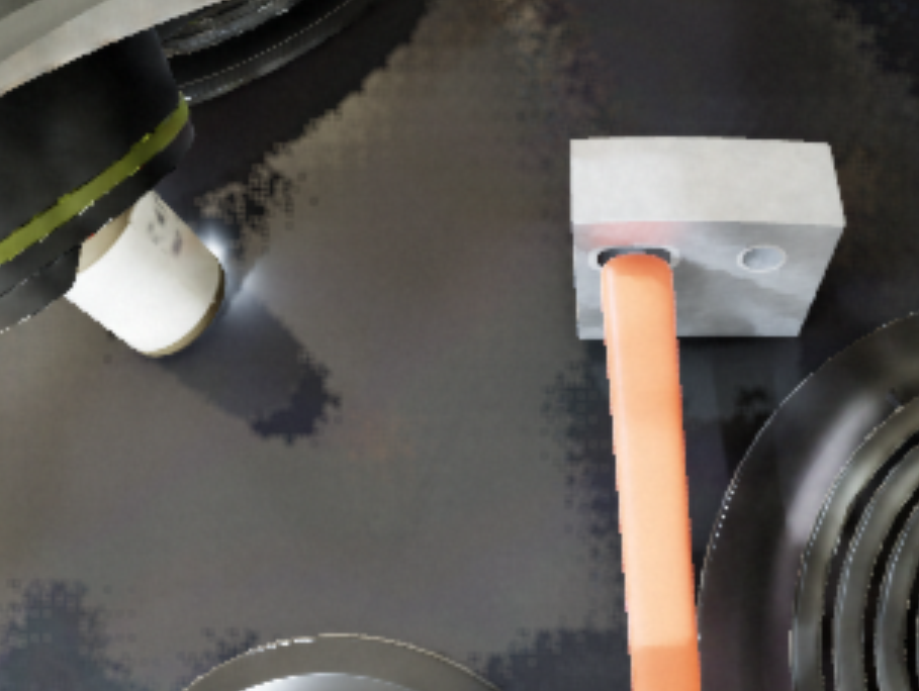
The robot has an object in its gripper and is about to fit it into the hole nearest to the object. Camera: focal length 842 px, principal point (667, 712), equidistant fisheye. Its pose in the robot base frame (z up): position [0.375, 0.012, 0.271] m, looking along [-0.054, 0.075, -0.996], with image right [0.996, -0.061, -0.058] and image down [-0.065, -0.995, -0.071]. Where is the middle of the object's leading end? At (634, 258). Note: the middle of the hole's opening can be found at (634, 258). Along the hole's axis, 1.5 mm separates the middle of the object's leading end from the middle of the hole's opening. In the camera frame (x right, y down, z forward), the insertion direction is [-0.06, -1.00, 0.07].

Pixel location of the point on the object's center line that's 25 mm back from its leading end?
(641, 345)
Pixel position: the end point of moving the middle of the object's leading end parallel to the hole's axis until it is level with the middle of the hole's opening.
(634, 253)
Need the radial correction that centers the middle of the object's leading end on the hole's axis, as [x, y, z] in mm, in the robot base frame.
[-0.3, 0.0, -2.0]
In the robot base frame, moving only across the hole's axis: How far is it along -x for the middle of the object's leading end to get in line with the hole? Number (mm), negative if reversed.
0.3
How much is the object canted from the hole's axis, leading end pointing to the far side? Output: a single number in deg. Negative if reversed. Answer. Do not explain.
1
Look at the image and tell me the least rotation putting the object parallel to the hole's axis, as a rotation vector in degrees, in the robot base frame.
[1, 0, -1]
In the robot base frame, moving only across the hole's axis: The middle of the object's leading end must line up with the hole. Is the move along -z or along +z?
-z
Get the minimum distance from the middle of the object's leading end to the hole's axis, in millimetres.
2.0
